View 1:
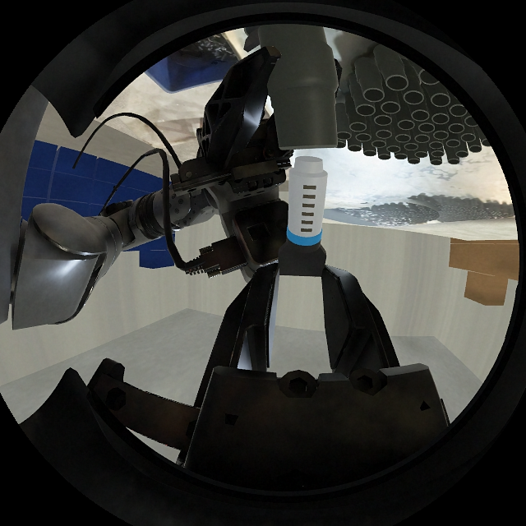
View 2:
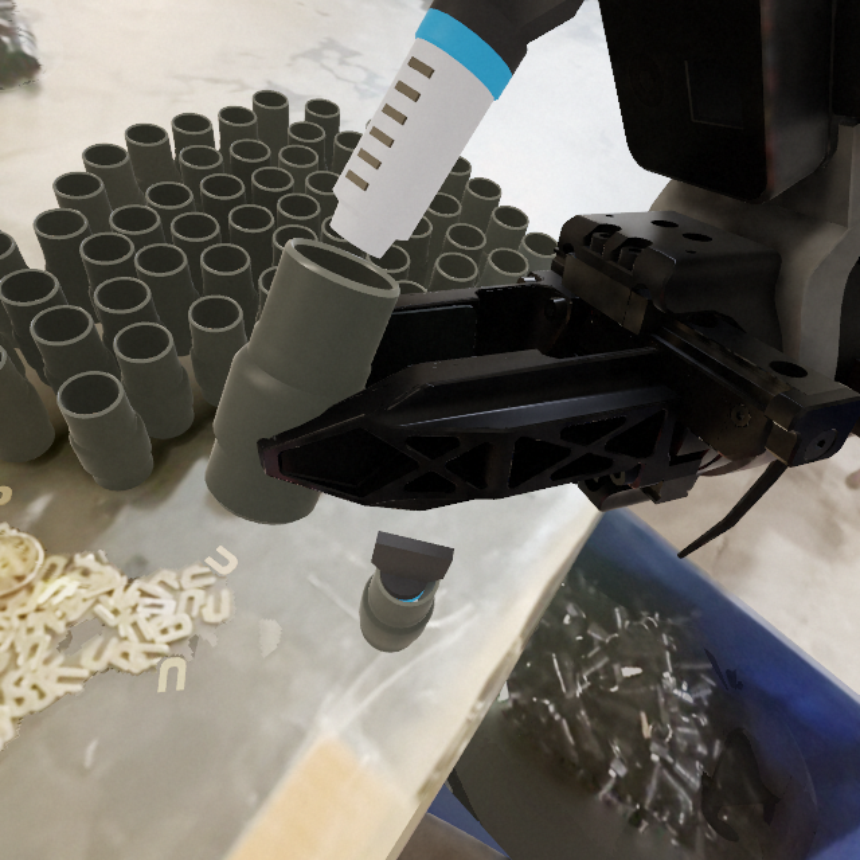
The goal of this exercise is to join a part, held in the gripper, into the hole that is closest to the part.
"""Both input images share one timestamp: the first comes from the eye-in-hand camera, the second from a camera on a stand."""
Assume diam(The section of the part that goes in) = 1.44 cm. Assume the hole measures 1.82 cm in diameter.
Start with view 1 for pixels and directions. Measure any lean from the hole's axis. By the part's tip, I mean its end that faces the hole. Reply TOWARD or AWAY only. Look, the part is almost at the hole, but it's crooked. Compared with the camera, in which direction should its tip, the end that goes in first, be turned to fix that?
AWAY

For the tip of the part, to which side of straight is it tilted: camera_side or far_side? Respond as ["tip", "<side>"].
["tip", "camera_side"]

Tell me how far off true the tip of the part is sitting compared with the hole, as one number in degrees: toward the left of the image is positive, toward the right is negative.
-7°

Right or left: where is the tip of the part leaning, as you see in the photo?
right

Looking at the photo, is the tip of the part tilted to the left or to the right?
To the right.
